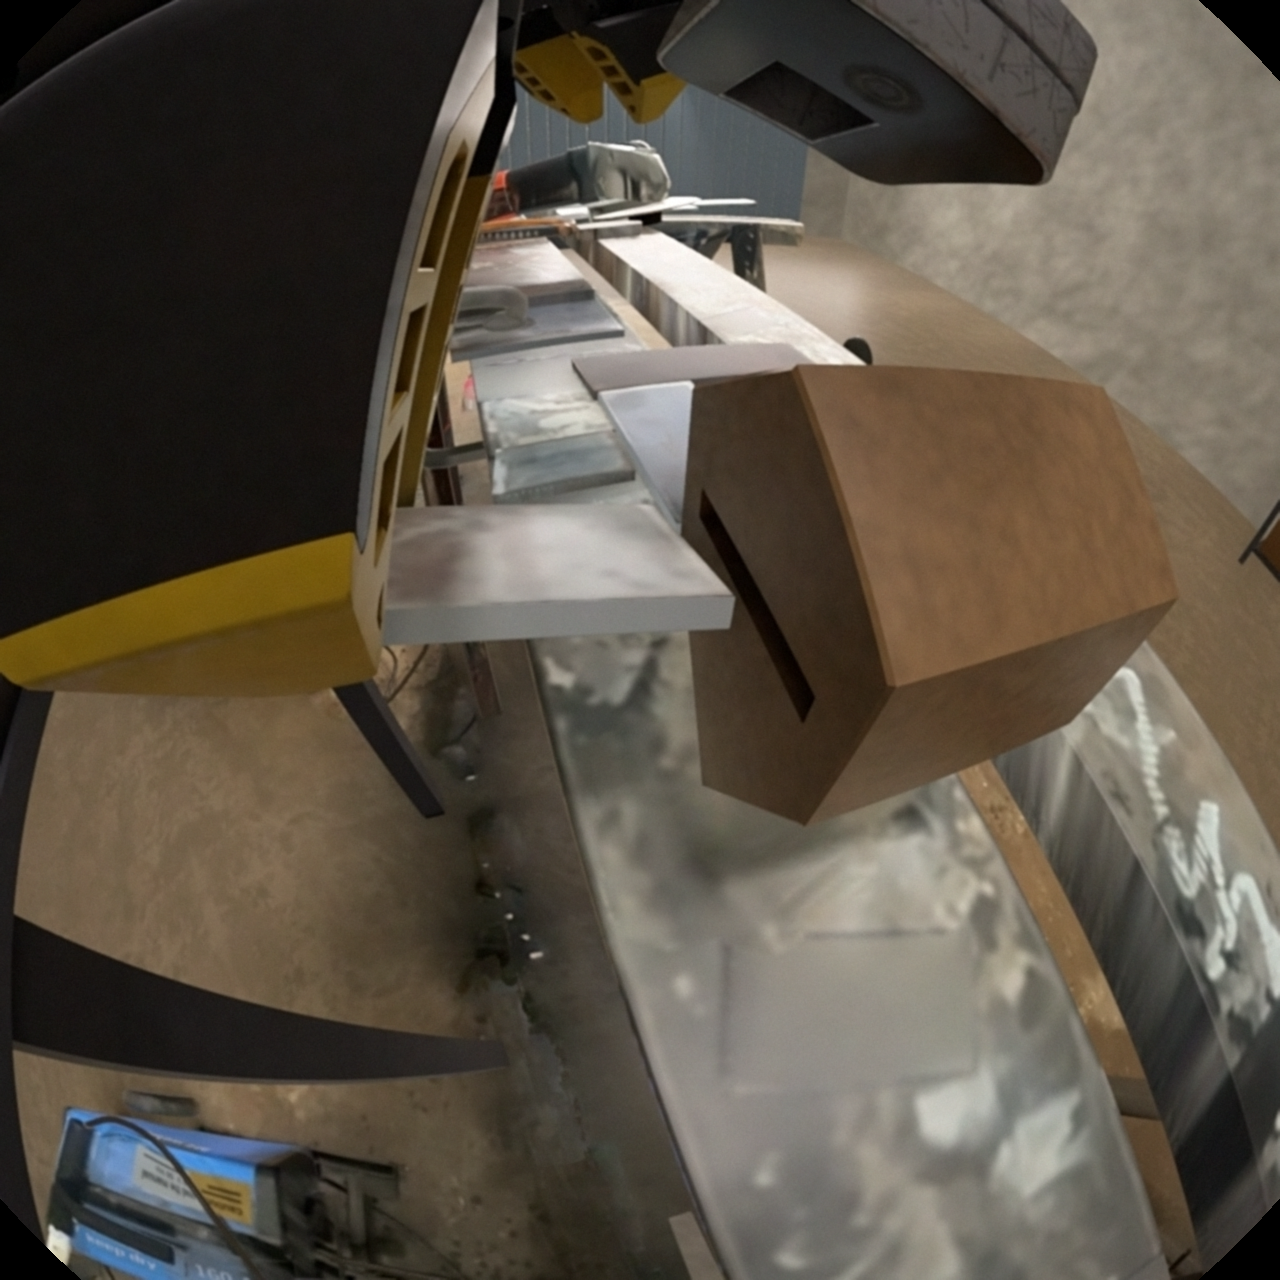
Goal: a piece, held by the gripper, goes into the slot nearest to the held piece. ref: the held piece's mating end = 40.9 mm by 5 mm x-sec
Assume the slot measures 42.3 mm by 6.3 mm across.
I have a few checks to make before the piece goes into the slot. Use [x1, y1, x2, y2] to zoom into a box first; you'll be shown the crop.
[400, 200, 1030, 830]
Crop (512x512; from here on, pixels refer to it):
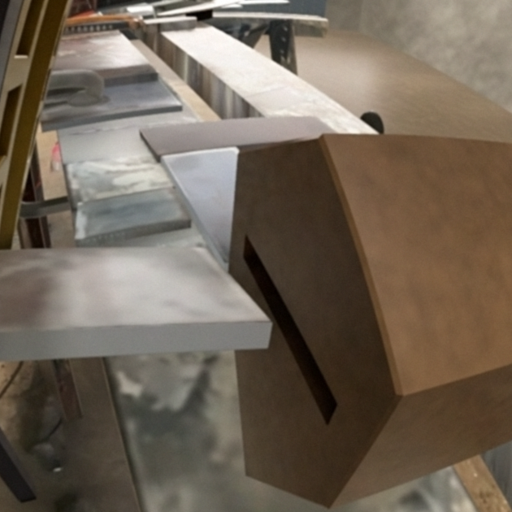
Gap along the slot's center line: 4.7 mm

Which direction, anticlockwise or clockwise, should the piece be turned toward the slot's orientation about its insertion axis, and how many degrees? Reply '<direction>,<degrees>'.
clockwise,20

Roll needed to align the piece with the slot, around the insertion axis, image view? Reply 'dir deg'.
cw 20
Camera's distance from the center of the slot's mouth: 8.4 cm
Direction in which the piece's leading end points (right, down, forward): [0.96, -0.05, 0.27]

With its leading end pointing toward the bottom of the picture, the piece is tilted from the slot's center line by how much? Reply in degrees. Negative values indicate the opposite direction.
8
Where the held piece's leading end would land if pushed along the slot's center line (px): x=256, y=285
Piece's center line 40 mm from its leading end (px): x=23, y=293
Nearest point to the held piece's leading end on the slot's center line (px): x=257, y=321

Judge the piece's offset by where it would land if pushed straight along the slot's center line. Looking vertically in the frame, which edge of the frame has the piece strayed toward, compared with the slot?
The top edge

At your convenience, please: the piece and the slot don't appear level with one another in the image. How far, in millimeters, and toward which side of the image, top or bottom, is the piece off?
Toward the top, 6.6 mm

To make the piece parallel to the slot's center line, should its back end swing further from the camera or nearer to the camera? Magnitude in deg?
Further, 5 degrees

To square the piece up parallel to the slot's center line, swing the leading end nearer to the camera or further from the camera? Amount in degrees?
Nearer, 5 degrees
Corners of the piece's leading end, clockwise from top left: x=206, y=247, x=277, y=321, x=272, y=348, x=203, y=267

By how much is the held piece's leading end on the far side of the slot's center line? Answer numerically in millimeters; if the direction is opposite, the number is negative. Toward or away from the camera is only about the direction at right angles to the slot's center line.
11.6

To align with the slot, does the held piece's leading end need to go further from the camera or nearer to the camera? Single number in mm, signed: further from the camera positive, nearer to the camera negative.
-11.6
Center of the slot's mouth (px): x=282, y=317
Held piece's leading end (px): x=233, y=289
